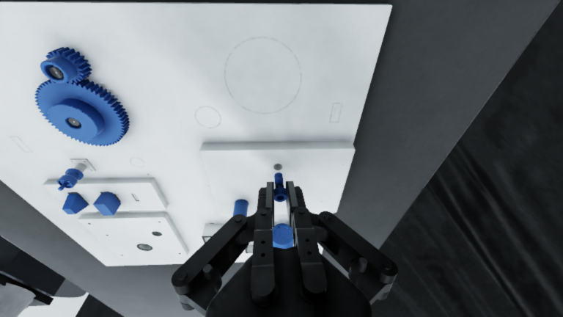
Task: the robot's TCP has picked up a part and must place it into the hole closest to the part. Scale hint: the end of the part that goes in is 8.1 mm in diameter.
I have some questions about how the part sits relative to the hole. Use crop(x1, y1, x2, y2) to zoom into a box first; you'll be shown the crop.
crop(240, 140, 340, 240)
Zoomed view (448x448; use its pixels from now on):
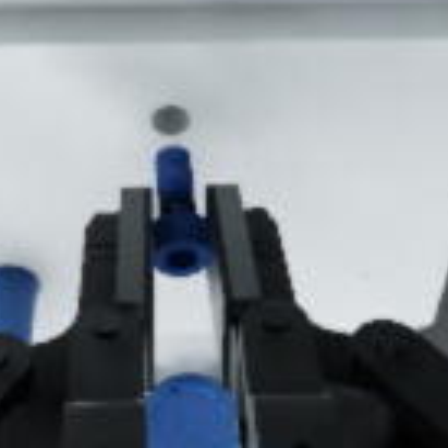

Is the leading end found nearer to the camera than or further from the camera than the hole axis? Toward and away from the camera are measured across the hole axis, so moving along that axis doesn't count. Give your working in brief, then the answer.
Leading end at (172, 156), hole at (170, 120)
Gap along the axis ≈ 7.5 mm
Pushed straight in, it lands at (171, 132)
Its miss has a component of 12.0 px further from the camera
Scale that way ≈ 3.16 px/mm
Offset = 12.0 / 3.16 = 3.8 mm
So: further

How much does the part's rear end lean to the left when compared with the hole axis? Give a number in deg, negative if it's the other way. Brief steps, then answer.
Leading end at (172, 156)
20 mm back along its center line: (179, 227)
If it were straight, that would be at (174, 224)
The difference has a component of 4.6 px to the right
At about 4.75 px/mm, that's 4.6 / 4.75 = 1.0 mm
Its rear end leans asin(1.0 / 20) = 3° that way, so its leading end points to the left
So: -3

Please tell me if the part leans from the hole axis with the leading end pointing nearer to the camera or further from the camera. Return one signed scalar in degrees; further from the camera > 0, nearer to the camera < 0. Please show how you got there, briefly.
If it were straight, the part would be seen about 45° from end-on
It's seen about 49° from end-on
Its rear end leans 49 - 45 = 4° further from the camera, so its leading end points nearer to the camera
So: -4

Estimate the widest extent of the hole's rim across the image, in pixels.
39

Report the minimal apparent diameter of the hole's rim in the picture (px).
29

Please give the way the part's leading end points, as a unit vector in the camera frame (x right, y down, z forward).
[-0.08, -0.69, 0.72]

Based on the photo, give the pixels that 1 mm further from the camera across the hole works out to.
3.2

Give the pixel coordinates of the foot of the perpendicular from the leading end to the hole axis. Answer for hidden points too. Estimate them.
(171, 144)
